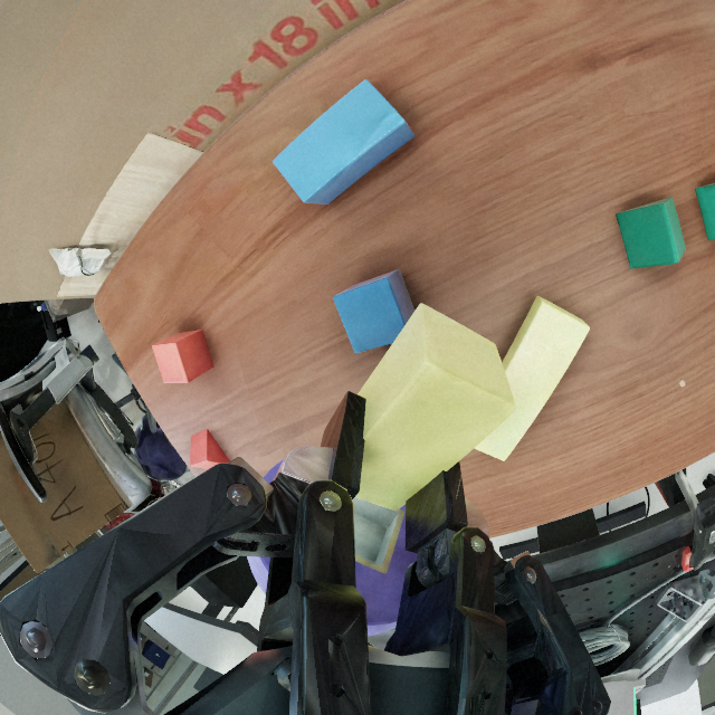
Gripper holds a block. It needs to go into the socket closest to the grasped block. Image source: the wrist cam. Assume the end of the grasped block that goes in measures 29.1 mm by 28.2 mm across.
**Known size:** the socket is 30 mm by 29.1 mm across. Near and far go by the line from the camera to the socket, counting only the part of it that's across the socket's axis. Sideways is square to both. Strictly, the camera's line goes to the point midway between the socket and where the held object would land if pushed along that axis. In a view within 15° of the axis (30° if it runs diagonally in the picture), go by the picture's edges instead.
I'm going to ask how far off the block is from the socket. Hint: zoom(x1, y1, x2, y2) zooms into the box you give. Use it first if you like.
zoom(160, 190, 580, 610)
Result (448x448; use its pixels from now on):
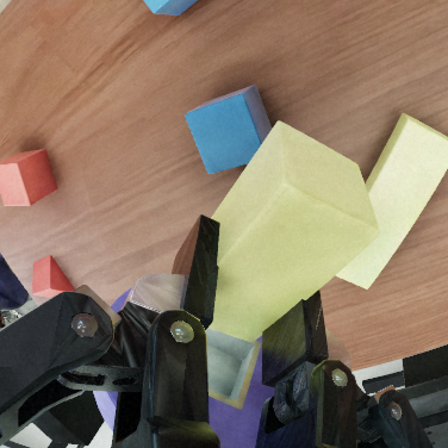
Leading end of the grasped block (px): (218, 295)
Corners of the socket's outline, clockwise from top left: (191, 314), (254, 344), (236, 401), (163, 367)
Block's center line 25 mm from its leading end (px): (256, 254)
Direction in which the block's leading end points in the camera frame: [-0.44, 0.69, 0.58]
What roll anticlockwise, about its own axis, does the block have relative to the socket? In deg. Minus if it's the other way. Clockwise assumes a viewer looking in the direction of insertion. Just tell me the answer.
15
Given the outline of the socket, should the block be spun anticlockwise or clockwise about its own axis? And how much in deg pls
15° clockwise
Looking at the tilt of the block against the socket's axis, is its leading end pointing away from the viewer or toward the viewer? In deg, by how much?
6° away
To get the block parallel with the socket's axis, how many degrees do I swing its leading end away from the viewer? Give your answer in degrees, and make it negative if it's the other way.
-6
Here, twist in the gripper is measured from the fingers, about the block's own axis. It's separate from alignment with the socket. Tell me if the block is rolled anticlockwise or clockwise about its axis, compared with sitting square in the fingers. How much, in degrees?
1° anticlockwise
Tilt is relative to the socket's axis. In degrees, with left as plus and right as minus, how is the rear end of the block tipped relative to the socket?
-10°
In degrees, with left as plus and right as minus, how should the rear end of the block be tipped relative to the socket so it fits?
+10°
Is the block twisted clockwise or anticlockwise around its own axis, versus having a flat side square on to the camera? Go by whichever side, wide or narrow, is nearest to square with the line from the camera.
Anticlockwise
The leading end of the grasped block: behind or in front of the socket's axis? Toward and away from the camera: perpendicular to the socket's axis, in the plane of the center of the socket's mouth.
Behind
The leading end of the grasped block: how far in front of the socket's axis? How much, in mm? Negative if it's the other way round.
-3
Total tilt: 12°
